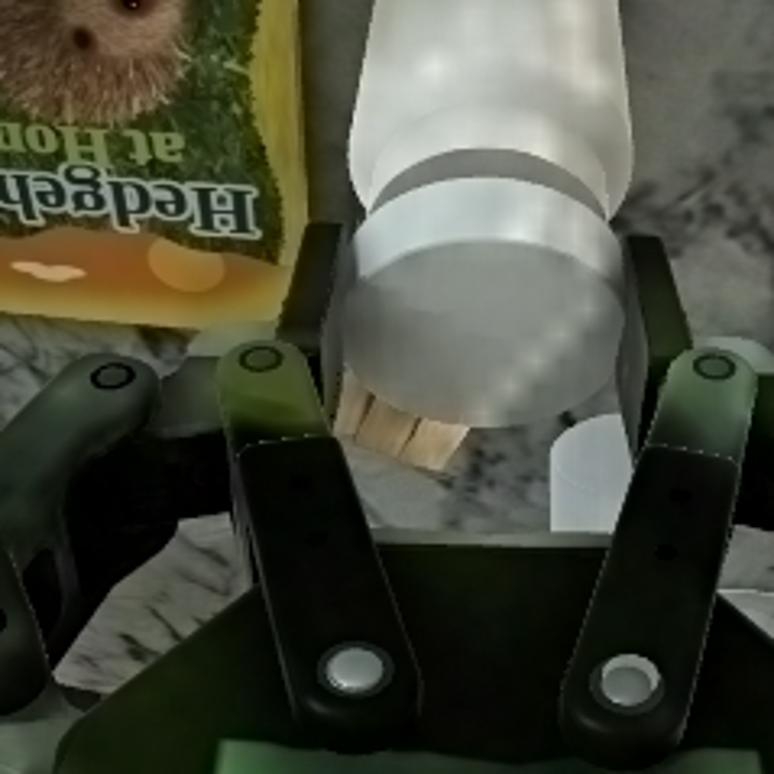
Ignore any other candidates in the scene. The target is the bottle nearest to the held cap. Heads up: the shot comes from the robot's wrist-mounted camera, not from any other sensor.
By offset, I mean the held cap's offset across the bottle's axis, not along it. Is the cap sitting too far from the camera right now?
Yes
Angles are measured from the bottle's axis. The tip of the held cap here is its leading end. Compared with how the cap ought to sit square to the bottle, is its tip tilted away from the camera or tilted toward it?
Toward it
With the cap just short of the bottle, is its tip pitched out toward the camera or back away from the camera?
Out toward the camera
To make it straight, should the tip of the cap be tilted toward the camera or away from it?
The tip should be tilted 2° away from the camera.
